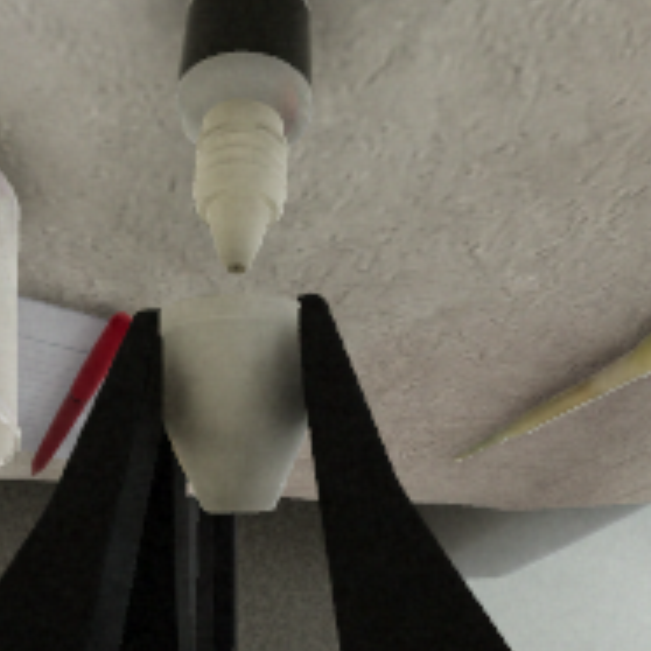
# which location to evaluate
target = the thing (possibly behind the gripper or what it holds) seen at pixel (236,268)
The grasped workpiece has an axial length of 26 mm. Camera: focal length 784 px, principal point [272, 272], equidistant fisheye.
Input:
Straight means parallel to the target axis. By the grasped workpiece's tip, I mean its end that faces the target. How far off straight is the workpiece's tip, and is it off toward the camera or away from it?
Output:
14°, toward the camera
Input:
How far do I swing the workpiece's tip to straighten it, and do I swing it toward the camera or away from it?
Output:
14°, away from the camera
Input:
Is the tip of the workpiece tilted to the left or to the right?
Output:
The tip is tilted to the left.
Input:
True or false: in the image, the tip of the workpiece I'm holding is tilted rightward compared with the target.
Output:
False
